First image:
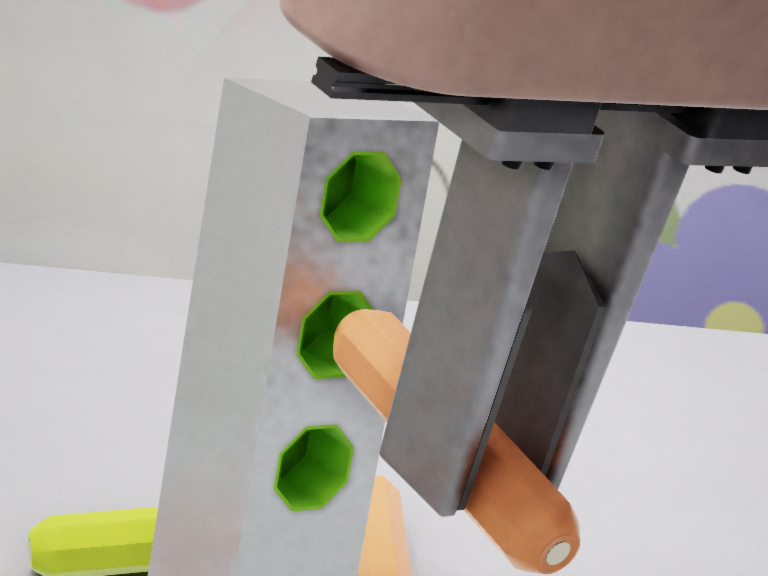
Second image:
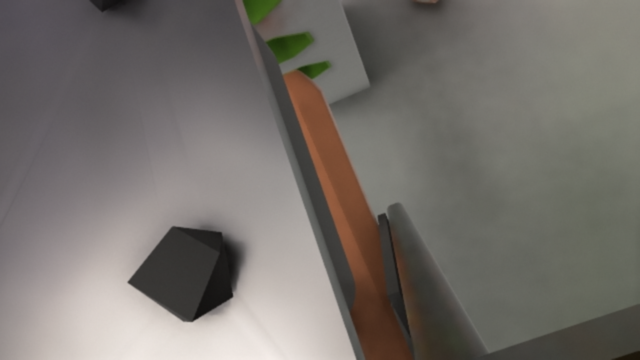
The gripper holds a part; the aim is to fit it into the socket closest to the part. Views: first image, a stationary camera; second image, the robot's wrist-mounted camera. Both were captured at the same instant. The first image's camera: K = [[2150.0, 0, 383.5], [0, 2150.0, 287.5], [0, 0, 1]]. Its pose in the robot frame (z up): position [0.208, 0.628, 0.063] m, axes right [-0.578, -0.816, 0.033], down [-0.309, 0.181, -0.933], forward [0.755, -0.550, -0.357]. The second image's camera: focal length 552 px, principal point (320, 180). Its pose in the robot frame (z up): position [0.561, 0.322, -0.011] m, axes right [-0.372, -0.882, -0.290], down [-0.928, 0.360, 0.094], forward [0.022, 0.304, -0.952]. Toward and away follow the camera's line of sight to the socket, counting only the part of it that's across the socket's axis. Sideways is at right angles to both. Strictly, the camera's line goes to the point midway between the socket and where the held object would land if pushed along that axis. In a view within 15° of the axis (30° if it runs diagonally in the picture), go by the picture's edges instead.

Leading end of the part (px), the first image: (354, 328)
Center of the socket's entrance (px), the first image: (337, 334)
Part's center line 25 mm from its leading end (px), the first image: (410, 389)
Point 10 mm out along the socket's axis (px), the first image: (361, 348)
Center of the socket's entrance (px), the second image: (267, 56)
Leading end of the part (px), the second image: (274, 78)
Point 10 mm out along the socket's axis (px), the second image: (283, 97)
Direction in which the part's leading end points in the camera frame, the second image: [-0.39, -0.89, -0.23]
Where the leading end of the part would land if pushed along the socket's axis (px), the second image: (263, 52)
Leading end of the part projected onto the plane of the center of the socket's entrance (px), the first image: (339, 320)
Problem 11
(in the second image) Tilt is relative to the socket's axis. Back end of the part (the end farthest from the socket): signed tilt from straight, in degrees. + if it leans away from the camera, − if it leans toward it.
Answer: 14.5°
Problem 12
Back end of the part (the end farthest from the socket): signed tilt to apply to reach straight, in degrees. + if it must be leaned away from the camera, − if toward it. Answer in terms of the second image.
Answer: -14.5°
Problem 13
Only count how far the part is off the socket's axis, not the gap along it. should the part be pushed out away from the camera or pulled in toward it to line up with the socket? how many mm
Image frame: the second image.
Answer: pushed out away from the camera, 3.6 mm
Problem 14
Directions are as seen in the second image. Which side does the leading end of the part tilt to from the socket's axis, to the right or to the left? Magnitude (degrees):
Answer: Left, 1.6 deg
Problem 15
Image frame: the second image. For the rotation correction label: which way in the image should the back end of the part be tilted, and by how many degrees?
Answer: Left, 1.6°
